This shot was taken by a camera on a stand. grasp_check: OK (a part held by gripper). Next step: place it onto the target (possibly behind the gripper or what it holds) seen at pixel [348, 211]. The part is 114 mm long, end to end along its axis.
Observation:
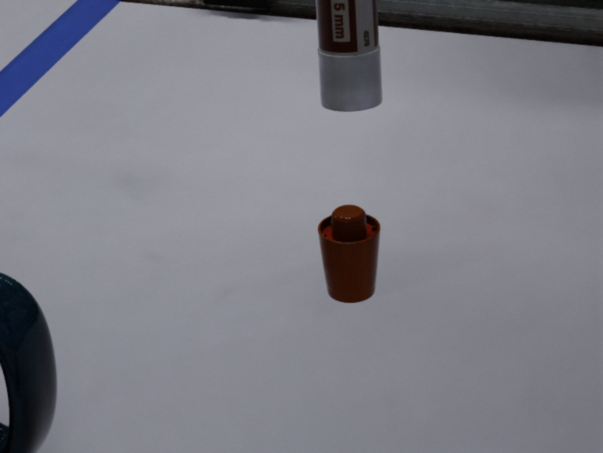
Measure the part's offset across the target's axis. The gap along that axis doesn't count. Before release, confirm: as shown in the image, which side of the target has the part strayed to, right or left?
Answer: Right
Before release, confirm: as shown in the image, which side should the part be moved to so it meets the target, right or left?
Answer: Left
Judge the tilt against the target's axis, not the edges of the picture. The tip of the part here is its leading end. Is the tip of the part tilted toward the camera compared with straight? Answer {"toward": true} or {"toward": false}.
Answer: {"toward": true}
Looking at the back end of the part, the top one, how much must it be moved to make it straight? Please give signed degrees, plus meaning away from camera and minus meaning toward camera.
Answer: -9°
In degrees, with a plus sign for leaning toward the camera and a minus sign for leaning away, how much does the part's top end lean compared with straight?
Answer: -9°
